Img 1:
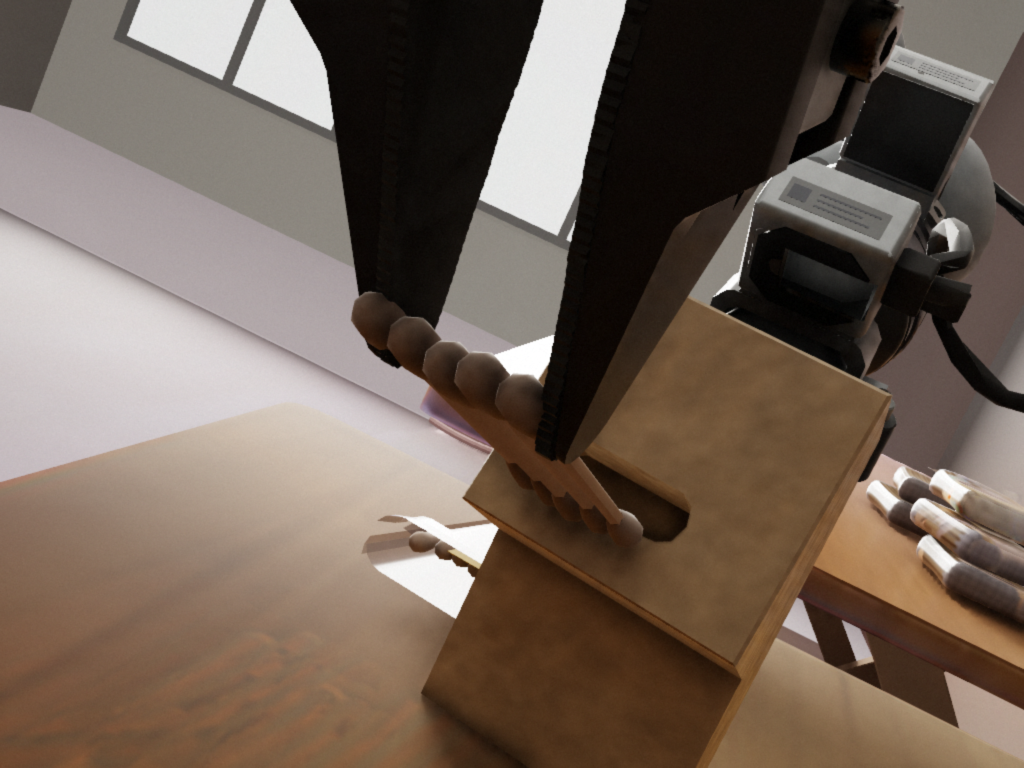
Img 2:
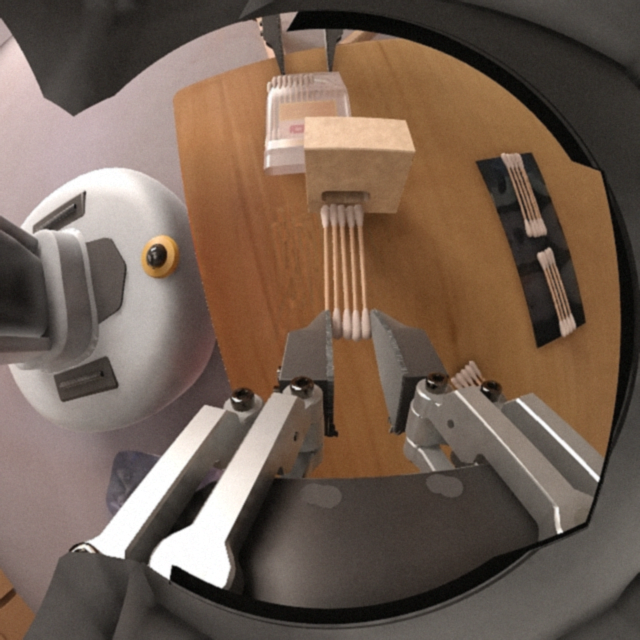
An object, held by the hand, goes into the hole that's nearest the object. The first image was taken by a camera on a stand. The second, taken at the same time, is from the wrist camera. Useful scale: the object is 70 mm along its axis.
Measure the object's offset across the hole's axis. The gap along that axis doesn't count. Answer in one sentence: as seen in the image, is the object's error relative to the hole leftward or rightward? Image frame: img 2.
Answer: Its error is leftward.

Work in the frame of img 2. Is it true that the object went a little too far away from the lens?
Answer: Yes
